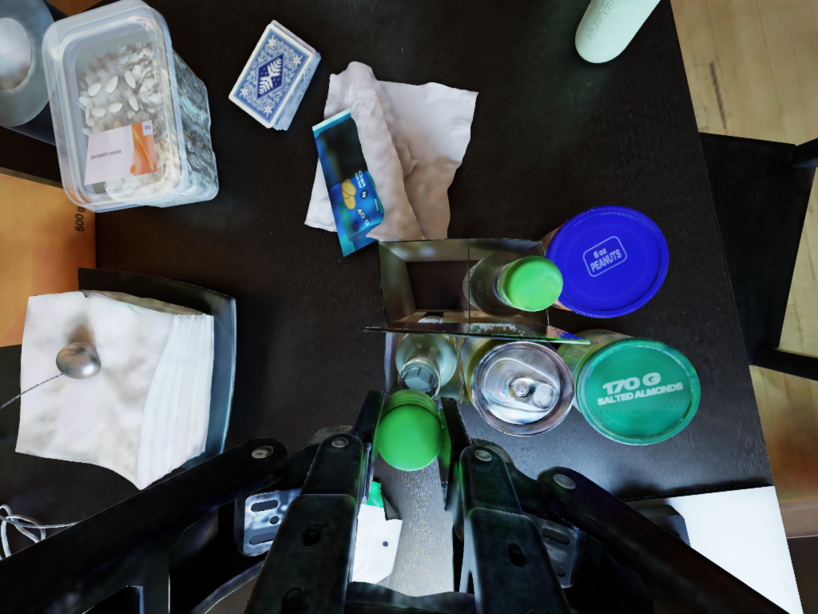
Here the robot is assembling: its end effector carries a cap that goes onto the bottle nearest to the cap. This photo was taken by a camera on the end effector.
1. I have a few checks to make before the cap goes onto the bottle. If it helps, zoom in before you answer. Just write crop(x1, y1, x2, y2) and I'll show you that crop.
crop(340, 360, 460, 480)
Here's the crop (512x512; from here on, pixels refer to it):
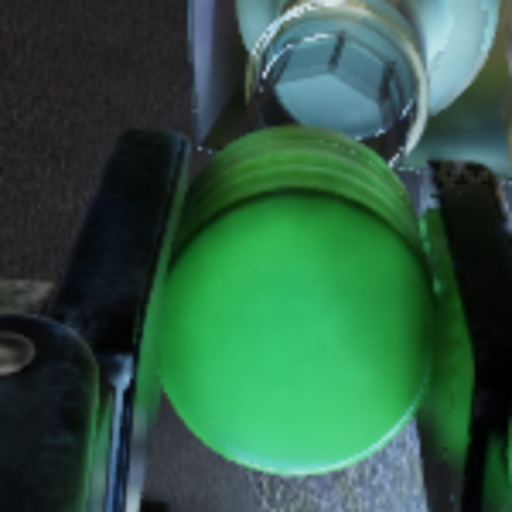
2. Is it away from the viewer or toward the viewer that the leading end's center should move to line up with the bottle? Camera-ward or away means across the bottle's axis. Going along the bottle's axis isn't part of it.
toward
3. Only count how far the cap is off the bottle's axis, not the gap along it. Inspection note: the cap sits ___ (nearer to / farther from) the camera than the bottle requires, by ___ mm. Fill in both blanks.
Farther from, 2.1 mm
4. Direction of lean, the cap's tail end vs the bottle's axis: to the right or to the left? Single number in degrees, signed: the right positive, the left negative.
7
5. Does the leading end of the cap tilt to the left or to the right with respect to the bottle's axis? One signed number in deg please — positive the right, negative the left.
-7
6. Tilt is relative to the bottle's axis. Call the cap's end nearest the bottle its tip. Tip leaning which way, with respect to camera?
Away from the camera.
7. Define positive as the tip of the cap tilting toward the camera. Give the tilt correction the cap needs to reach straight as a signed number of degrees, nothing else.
7
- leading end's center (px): (296, 248)
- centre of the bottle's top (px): (319, 145)
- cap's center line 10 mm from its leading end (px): (296, 293)
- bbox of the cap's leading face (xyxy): [171, 123, 420, 373]
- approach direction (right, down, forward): [0.15, -0.07, 0.99]
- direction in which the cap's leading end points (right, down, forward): [0.00, 0.00, 1.00]
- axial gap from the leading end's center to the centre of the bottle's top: 20.9 mm
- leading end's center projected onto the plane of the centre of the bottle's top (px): (321, 163)
